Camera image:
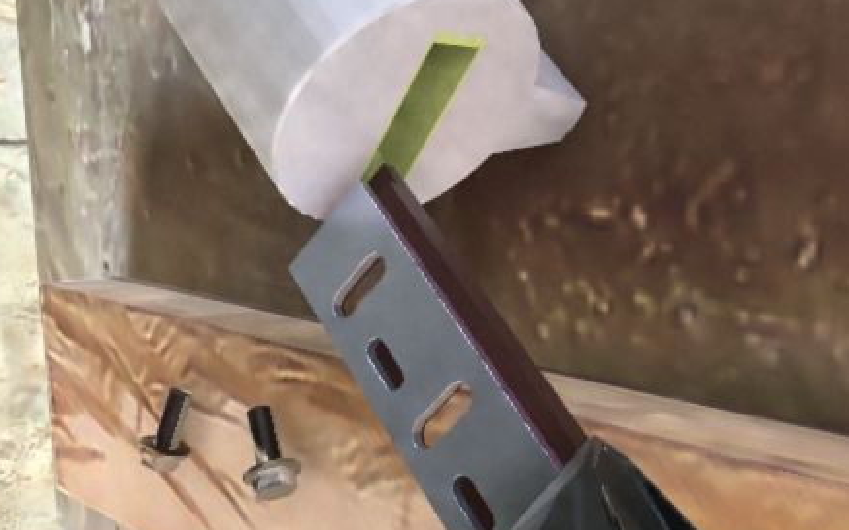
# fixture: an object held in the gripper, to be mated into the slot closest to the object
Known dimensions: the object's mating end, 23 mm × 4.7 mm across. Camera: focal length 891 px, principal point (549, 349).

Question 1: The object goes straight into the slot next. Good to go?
No. Swing the object's tail end 5.6 degrees away from the camera, pivoting on its leading end. Roll it 16.5 degrees counterclockwise, as seen from its tail end. Shift the object 18.1 mm right and 6.3 mm toward the camera. Then guide it straight in.
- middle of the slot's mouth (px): (415, 119)
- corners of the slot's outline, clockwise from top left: (433, 42), (479, 47), (400, 184), (356, 186)
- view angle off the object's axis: 51.9 degrees
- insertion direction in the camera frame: [-0.56, -0.77, 0.31]
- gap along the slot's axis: 2.7 mm
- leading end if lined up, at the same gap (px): (424, 131)
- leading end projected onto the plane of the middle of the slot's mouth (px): (331, 205)
